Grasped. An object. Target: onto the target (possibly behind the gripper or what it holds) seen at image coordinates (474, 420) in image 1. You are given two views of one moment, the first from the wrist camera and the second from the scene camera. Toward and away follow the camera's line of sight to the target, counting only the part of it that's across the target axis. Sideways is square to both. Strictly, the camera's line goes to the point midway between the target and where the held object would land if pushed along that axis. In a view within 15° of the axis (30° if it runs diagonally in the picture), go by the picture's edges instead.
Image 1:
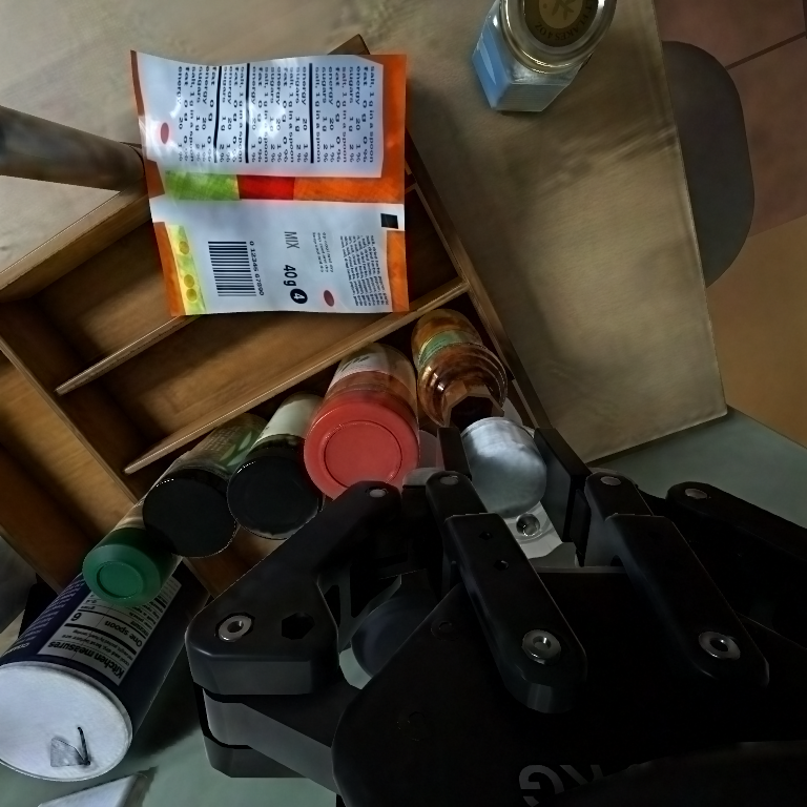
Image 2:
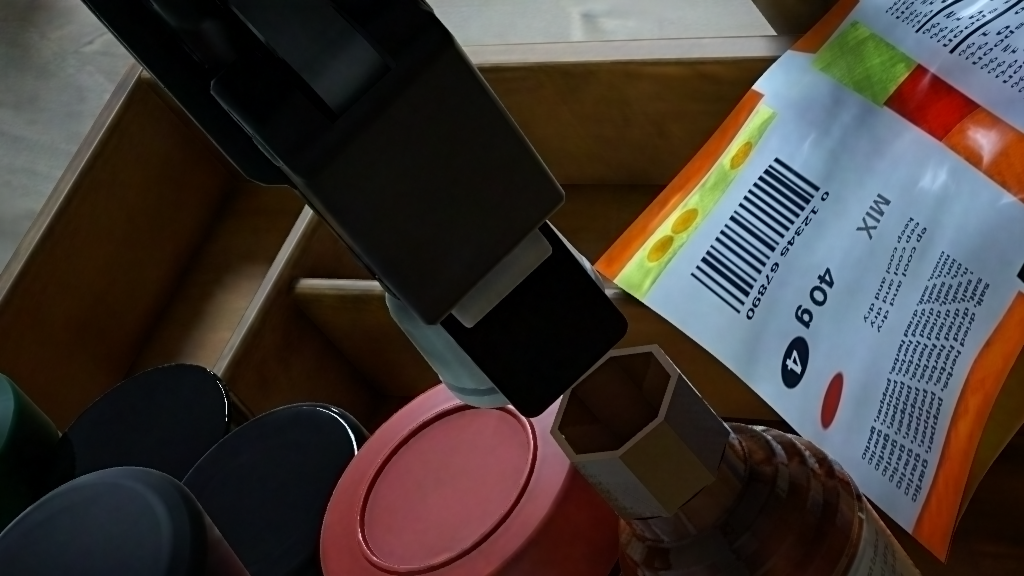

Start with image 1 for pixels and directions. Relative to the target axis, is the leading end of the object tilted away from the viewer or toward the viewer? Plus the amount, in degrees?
Away, 1°

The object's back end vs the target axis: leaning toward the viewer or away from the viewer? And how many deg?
Toward, 1°

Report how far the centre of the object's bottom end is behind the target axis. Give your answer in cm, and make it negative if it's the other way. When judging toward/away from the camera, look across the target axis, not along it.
0.46

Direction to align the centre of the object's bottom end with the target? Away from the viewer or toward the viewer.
Toward
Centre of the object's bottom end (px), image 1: x=493, y=455
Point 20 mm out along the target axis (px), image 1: x=482, y=440
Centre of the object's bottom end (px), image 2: x=525, y=333
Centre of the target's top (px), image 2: x=614, y=402
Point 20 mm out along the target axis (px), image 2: x=549, y=328
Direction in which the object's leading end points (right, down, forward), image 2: [0.52, 0.62, 0.59]
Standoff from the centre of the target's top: 2.50 cm
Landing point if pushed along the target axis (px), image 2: x=608, y=426
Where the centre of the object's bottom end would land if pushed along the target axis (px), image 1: x=482, y=428

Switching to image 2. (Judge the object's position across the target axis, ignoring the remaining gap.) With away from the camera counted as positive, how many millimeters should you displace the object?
3.6 mm
